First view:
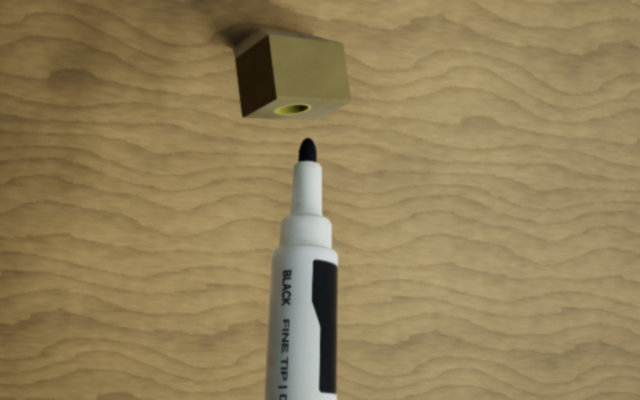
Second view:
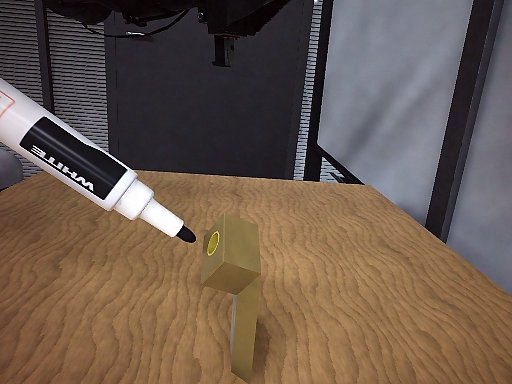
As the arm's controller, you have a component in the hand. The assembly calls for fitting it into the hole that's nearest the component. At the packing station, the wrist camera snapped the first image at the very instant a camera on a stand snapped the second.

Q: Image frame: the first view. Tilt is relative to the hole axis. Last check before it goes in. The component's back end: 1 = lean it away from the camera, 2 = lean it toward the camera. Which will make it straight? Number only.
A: 1
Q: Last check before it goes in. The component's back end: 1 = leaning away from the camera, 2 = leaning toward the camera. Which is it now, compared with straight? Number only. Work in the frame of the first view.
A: 2
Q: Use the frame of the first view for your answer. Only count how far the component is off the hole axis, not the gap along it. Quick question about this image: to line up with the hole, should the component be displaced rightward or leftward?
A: It should be displaced leftward.
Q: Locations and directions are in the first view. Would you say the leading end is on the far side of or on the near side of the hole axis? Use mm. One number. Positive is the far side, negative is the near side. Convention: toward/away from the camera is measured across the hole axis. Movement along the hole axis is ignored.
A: 0.5
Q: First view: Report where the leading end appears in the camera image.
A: (308, 138)
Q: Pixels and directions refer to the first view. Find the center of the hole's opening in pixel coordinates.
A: (292, 109)
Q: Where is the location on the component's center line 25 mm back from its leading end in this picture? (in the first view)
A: (305, 241)
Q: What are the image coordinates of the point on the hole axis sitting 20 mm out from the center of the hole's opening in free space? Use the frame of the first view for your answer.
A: (303, 193)
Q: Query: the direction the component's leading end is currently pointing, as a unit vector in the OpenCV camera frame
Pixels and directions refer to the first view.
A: [0.02, -0.94, 0.34]
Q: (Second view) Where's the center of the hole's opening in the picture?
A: (213, 243)
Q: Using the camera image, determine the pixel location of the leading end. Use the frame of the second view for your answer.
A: (195, 241)
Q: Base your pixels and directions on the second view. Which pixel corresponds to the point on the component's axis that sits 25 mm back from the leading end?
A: (131, 197)
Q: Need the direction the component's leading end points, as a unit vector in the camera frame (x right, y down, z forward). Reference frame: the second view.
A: [0.77, 0.58, 0.27]
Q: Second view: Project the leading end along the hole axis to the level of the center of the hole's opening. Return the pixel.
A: (214, 247)
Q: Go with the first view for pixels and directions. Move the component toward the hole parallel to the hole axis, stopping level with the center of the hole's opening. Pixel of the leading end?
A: (304, 108)
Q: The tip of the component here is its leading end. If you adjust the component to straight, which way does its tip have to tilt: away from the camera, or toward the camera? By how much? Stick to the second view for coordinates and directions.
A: Away from the camera, 5 degrees
